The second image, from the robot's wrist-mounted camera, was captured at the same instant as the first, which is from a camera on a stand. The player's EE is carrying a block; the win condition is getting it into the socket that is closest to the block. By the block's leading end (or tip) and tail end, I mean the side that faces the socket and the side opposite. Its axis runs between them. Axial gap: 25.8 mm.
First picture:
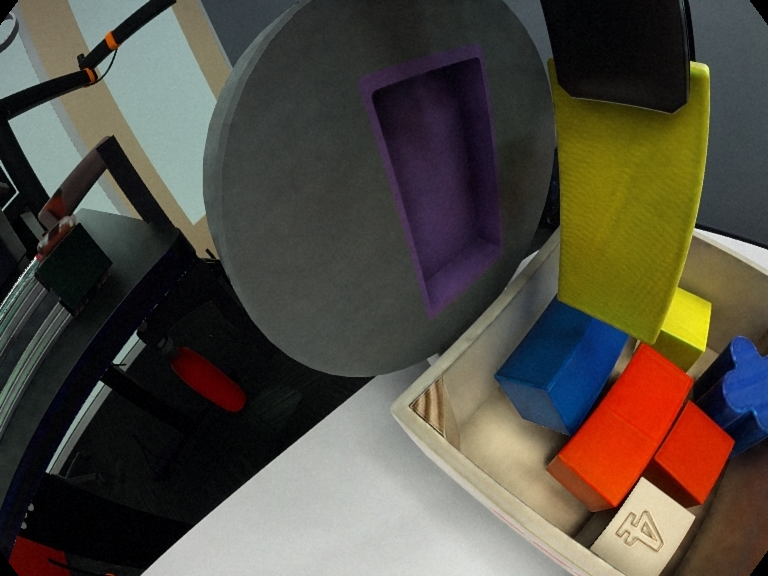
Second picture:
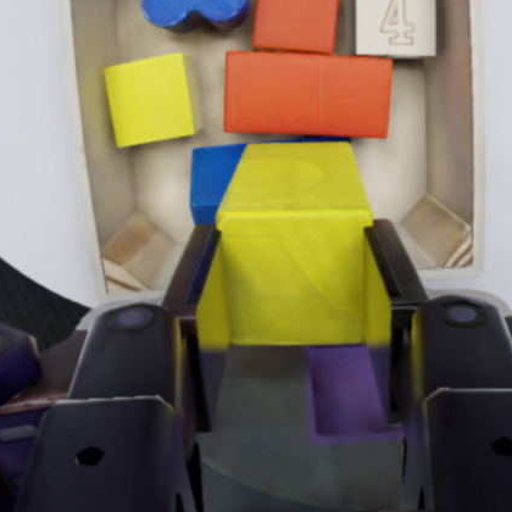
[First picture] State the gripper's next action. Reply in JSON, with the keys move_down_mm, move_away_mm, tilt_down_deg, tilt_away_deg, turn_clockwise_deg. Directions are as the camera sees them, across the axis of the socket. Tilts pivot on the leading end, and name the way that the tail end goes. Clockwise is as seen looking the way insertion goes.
{"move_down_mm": 13.5, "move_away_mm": -14.0, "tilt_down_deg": 5, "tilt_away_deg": 3, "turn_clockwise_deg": -3}
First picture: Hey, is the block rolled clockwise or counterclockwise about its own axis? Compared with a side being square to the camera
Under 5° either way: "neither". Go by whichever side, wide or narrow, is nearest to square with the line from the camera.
counterclockwise
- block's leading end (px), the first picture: (583, 176)
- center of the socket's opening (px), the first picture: (456, 191)
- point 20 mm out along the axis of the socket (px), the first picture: (524, 216)
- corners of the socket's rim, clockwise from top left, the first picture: (369, 91), (479, 56), (500, 250), (431, 311)
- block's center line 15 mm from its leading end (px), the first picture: (640, 192)
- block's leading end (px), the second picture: (299, 283)
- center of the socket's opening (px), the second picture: (371, 365)
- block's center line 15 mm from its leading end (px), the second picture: (297, 226)
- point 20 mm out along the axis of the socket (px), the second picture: (373, 297)
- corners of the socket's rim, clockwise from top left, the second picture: (305, 320), (408, 316), (462, 426), (316, 436)
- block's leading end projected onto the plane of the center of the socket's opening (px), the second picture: (301, 375)
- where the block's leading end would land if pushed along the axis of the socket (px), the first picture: (498, 152)
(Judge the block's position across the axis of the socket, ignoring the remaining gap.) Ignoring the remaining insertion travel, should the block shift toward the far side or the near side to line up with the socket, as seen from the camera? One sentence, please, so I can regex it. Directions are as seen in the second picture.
It should shift toward the far side.
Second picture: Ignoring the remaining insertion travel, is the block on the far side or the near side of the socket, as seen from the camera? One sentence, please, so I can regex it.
It is on the near side.
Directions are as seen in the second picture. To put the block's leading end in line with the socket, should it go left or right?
right
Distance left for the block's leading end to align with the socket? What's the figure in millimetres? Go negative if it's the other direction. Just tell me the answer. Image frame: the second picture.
-19
